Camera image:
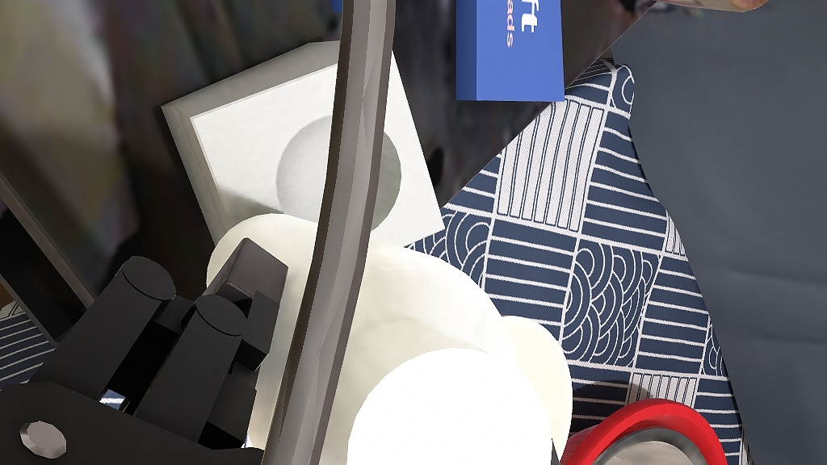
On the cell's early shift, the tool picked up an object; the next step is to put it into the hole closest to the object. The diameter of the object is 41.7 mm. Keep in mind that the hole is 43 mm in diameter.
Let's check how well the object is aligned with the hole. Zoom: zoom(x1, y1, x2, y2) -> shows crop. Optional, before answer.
zoom(50, 15, 500, 465)
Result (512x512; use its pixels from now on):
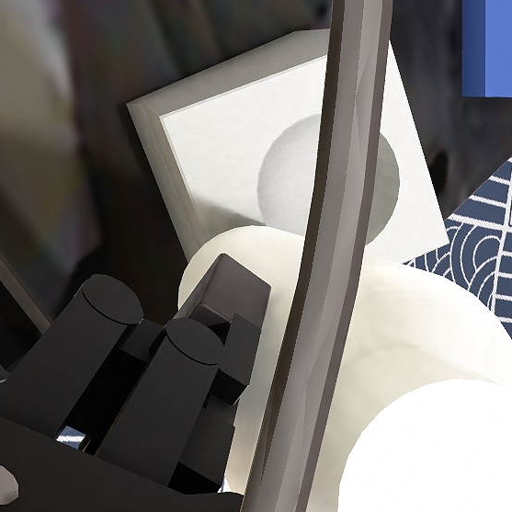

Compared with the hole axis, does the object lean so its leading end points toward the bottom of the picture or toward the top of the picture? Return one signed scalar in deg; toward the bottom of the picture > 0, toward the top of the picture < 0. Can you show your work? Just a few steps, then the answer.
Leading end at [254, 300]
50 mm back along its center line: [275, 321]
If it were straight, that would be at [306, 359]
The difference has a component of 40.1 px toward the top of the picture
At about 4.0 px/mm, that's 40.1 / 4.0 = 10.0 mm
Its rear end leans asin(10.0 / 50) = 12° that way, so its leading end points toward the bottom of the picture
Answer: 12

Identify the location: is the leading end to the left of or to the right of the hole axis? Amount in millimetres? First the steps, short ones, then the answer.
Leading end at [254, 300], hole at [330, 186]
Gap along the axis ≈ 9.2 mm
Pushed straight in, it lands at [246, 291]
Its miss has a component of 86.6 px to the left
Scale that way ≈ 3.38 px/mm
Offset = 86.6 / 3.38 = 25.6 mm
Answer: 25.6 mm left

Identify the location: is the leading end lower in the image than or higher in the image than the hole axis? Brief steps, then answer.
Leading end at [254, 300], hole at [330, 186]
Gap along the axis ≈ 9.2 mm
Pushed straight in, it lands at [246, 291]
Its miss has a component of 96.7 px toward the bottom of the picture
Scale that way ≈ 3.37 px/mm
Offset = 96.7 / 3.37 = 28.7 mm
Answer: Lower
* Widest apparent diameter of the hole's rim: 149 px
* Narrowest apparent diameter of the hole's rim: 139 px
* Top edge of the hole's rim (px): [328, 111]
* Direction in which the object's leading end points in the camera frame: [-0.24, -0.05, 0.97]
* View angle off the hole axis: 21°
